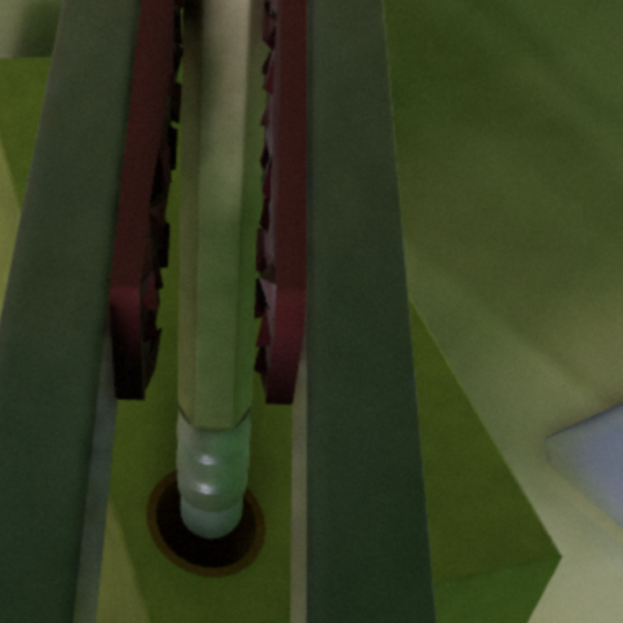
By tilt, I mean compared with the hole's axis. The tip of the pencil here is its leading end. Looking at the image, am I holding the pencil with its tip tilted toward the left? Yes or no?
No
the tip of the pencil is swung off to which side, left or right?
right
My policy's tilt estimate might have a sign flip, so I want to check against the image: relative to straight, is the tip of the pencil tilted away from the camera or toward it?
The tip is tilted away from the camera.
